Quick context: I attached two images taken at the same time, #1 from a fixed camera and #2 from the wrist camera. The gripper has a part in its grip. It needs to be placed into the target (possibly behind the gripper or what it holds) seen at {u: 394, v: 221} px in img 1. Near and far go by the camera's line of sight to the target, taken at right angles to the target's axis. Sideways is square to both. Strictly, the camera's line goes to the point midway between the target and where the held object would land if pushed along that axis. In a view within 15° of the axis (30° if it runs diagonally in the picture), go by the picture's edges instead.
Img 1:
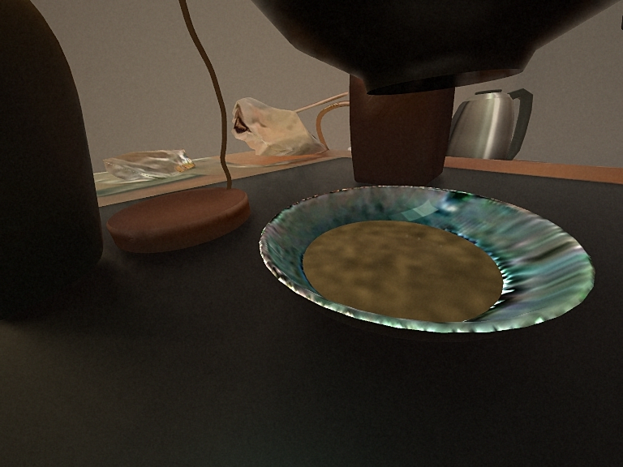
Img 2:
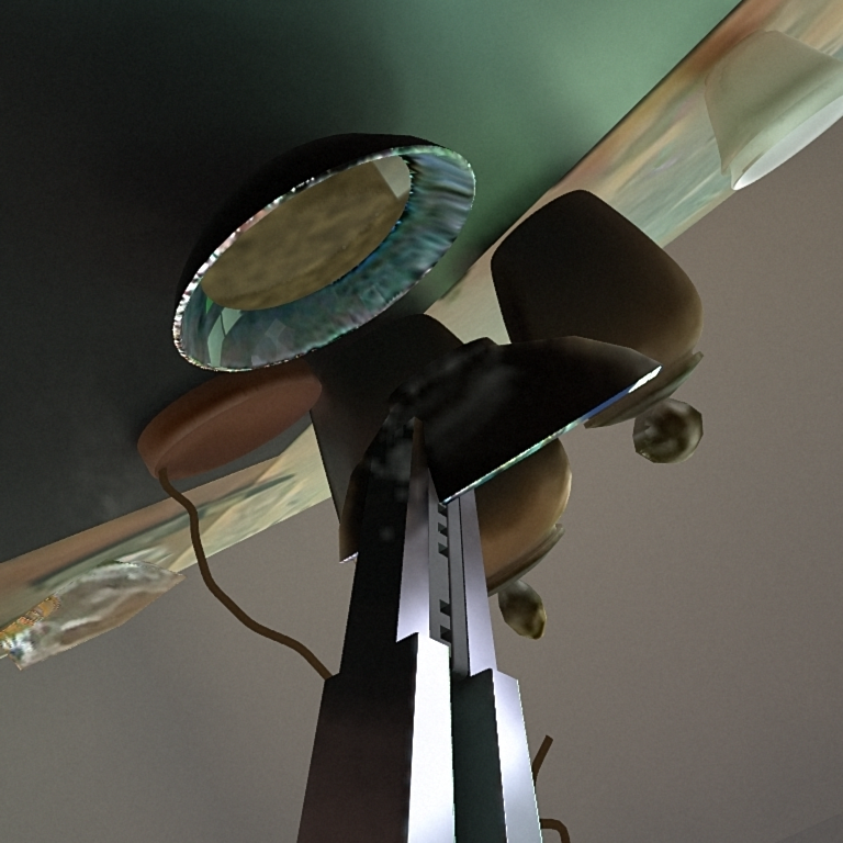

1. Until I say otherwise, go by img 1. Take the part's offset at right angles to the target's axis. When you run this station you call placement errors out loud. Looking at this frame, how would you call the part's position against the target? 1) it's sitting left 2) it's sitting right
2

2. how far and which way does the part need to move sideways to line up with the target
6.4 mm left

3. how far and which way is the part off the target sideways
6.4 mm right

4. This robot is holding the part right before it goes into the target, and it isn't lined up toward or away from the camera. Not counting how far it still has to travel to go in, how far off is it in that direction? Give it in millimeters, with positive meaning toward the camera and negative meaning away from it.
+7.1 mm

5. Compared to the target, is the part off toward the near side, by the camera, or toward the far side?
Toward the near side, 7.1 mm.

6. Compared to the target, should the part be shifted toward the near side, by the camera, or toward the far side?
Toward the far side, 7.1 mm.
